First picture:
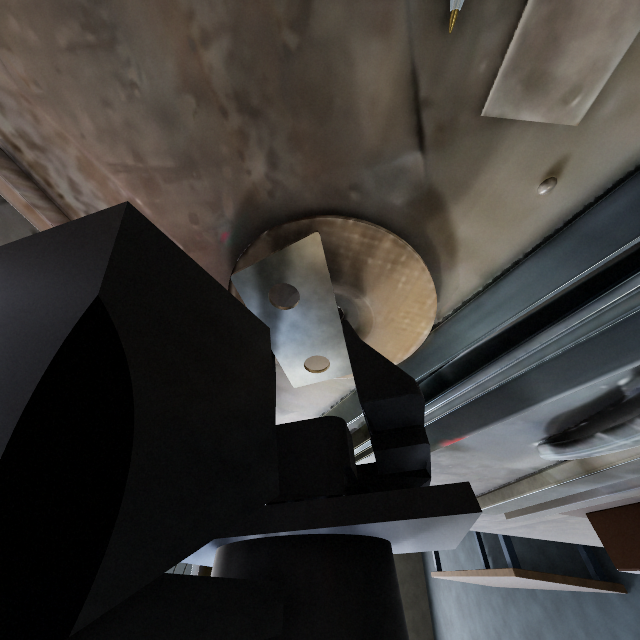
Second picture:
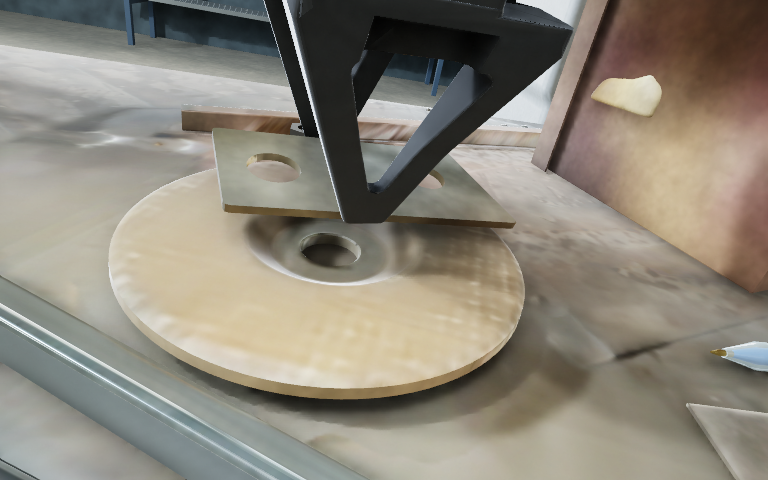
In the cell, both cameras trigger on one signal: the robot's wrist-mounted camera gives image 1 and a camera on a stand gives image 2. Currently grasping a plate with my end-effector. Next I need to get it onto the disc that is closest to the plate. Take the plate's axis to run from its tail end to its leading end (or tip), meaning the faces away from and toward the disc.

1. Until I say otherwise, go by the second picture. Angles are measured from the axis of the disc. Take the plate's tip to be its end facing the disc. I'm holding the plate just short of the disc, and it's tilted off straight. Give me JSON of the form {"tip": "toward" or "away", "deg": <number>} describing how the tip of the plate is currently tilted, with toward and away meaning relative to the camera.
{"tip": "away", "deg": 8}
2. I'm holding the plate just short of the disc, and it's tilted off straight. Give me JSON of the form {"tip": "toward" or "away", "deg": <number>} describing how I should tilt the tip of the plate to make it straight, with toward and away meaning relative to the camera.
{"tip": "toward", "deg": 8}
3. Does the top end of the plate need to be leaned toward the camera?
No
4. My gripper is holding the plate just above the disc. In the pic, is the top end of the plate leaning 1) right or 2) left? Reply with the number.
1
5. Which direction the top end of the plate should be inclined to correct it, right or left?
It should be inclined to the left.
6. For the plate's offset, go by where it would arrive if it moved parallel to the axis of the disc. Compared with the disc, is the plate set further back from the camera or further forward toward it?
Further back
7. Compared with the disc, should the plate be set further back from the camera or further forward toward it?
Further forward
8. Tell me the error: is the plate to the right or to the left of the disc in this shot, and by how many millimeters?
To the right, 9.0 millimeters
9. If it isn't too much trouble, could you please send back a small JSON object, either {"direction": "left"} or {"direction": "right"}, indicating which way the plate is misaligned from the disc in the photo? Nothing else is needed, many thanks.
{"direction": "right"}
